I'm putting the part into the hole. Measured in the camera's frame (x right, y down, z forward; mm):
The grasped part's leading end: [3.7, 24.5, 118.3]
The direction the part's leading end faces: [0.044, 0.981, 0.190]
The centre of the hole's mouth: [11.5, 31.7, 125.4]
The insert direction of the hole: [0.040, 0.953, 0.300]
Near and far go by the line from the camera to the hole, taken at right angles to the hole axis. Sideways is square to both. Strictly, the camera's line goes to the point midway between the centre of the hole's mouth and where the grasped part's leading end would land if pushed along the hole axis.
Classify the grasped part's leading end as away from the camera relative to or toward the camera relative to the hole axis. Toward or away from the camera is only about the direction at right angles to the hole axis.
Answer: toward
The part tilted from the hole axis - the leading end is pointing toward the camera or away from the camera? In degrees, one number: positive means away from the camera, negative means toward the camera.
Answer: -6
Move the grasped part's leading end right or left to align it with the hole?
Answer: right
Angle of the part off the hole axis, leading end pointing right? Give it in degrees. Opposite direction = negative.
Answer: 1
